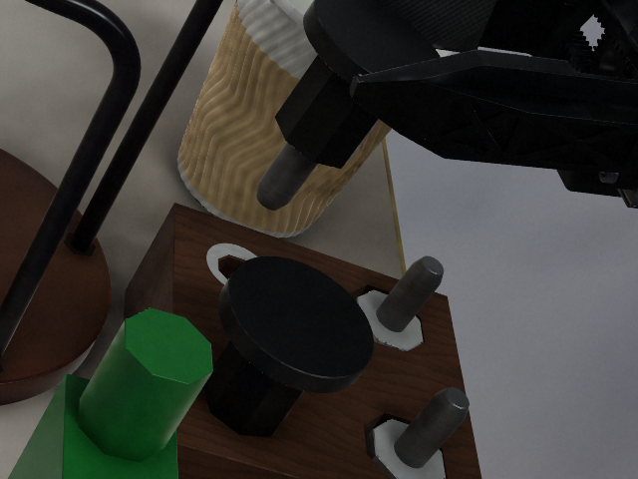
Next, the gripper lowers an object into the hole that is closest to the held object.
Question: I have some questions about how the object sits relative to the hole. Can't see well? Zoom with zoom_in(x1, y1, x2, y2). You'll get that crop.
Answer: zoom_in(130, 60, 420, 350)
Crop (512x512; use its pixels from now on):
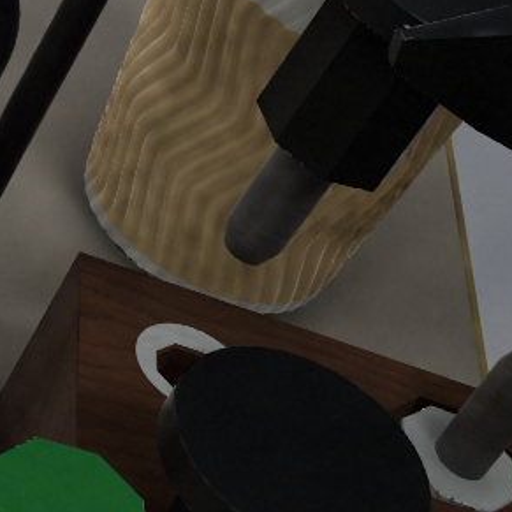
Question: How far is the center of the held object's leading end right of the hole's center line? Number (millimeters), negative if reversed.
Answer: -2.9
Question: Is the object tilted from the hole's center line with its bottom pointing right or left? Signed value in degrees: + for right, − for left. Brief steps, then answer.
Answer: Bottom at (243, 249)
50 mm back along its center line: (417, 7)
If it were straight, that would be at (395, 1)
The difference has a component of 22.2 px right
At about 6.99 px/mm, that's 22.2 / 6.99 = 3.2 mm
Its upper end leans asin(3.2 / 50) = 4° that way, so its bottom points left
Answer: -4
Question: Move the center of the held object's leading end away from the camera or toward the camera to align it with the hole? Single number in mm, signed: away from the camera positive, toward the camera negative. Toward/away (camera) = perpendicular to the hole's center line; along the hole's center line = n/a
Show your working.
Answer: Bottom at (243, 249), hole at (192, 368)
Gap along the axis ≈ 27.3 mm
Pushed straight in, it lands at (169, 371)
Its miss has a component of 14.9 px toward the camera
Scale that way ≈ 3.74 px/mm
Offset = 14.9 / 3.74 = 4.0 mm
Answer: 4.0
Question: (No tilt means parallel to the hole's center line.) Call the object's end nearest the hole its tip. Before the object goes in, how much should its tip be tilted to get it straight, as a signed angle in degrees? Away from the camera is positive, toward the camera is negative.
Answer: +3°
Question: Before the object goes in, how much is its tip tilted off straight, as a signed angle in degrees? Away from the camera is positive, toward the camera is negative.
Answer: -3°
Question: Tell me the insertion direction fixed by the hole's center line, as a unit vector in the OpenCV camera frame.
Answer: [-0.45, 0.70, 0.56]
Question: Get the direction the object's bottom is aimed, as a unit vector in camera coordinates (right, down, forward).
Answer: [-0.52, 0.68, 0.51]
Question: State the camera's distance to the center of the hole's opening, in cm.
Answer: 41.9 cm
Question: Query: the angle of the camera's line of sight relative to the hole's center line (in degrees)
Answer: 53 degrees
